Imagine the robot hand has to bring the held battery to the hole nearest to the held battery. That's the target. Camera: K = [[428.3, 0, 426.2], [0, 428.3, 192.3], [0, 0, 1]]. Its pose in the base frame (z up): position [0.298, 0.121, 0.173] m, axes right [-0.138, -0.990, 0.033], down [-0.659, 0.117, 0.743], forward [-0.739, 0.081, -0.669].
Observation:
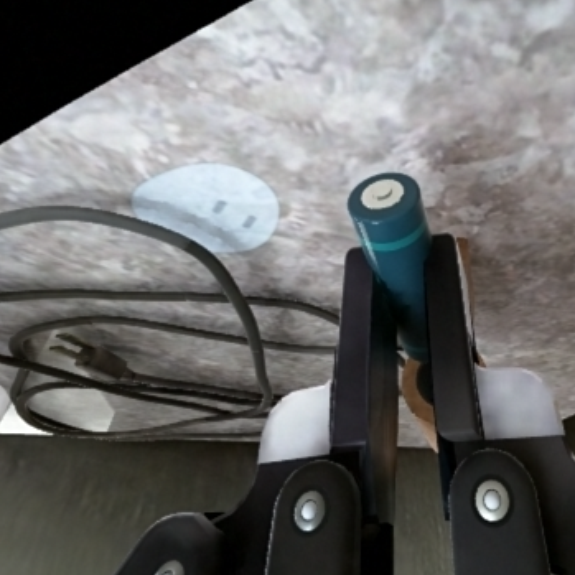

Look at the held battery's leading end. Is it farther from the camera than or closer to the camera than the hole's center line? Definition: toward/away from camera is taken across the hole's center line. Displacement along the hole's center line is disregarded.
Farther
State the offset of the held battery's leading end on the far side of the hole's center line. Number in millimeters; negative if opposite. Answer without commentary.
+3
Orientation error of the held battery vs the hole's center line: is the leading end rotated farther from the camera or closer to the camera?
Closer
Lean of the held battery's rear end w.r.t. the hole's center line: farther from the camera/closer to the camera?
Farther
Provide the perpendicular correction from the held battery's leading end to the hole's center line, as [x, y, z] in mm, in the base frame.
[0.0, -1.5, 3.0]
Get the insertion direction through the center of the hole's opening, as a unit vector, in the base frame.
[-1.00, 0.00, 0.00]
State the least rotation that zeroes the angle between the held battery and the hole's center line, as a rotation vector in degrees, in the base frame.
[0, -7, -2]
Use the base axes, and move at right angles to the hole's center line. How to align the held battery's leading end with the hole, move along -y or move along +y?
-y
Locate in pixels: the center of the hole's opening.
[443, 377]
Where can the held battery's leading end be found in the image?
[428, 338]
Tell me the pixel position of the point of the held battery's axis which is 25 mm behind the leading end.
[409, 278]
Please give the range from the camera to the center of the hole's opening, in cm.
13.2 cm
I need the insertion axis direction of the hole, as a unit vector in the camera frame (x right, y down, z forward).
[0.14, 0.66, 0.74]
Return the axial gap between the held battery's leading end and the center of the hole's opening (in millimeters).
20
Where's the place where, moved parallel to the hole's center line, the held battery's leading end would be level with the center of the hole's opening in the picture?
[437, 367]
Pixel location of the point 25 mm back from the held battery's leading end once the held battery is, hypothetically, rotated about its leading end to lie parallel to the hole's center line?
[412, 290]
